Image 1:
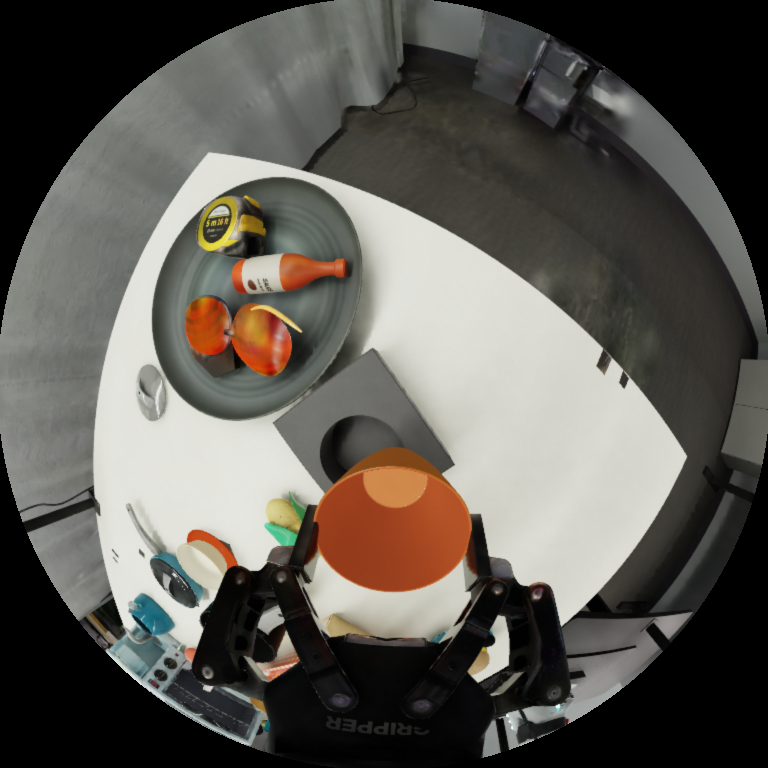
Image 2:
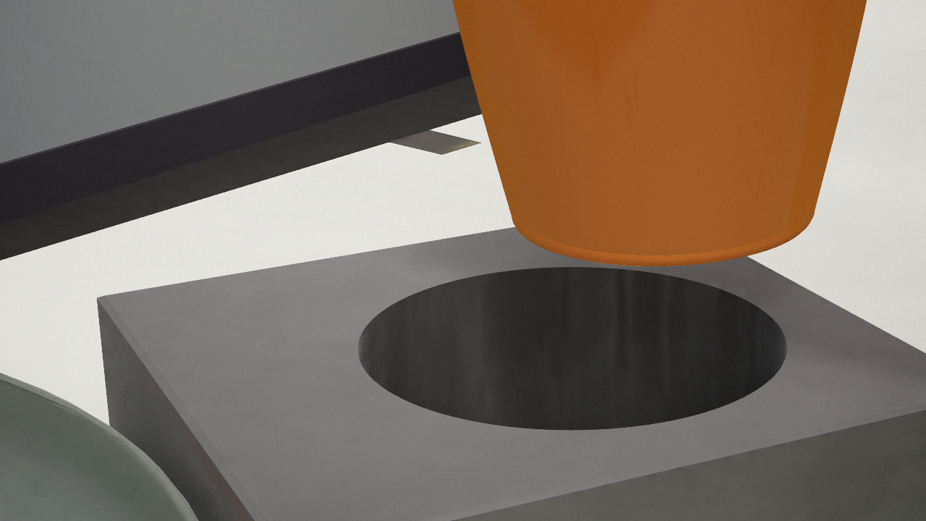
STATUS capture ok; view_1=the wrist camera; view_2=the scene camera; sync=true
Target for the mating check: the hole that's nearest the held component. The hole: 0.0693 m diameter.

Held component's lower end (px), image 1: (395, 479)
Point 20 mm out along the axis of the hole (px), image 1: (357, 467)
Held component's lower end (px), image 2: (662, 219)
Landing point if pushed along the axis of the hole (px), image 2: (661, 285)
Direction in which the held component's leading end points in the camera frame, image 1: [0.06, -0.04, 1.00]
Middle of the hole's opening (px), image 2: (570, 339)
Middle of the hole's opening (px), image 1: (361, 458)
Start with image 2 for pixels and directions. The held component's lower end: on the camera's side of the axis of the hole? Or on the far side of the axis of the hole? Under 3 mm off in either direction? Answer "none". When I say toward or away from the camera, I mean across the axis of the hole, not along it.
Far side
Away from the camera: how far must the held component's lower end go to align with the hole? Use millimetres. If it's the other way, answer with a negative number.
-25.2
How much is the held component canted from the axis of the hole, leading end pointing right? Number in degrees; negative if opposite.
1.7
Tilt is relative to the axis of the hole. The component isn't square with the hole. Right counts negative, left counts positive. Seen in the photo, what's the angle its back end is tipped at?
1.7°
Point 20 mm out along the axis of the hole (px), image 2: (570, 222)
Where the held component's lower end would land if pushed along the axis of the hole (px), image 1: (395, 472)
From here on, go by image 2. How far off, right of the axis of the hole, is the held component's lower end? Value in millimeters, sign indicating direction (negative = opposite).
15.1
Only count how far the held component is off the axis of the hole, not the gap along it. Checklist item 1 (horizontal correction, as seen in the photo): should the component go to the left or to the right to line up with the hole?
Left
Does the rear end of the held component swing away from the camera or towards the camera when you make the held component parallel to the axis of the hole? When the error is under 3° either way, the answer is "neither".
neither
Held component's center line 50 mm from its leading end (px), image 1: (393, 511)
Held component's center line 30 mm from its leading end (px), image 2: (659, 49)
